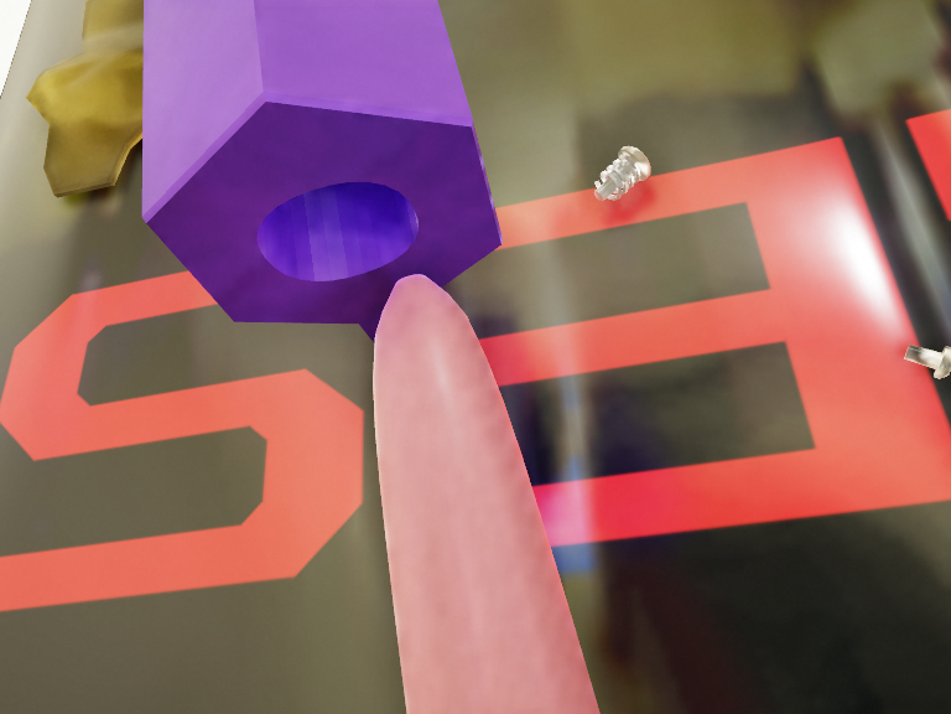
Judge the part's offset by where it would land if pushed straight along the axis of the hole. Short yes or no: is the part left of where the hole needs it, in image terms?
No
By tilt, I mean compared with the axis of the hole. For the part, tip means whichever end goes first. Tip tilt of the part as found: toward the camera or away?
As found, the tip is tilted 6° toward the camera.
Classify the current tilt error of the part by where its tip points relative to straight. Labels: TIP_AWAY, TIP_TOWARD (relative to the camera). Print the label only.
TIP_TOWARD
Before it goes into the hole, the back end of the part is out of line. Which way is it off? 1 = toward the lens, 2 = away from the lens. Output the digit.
2
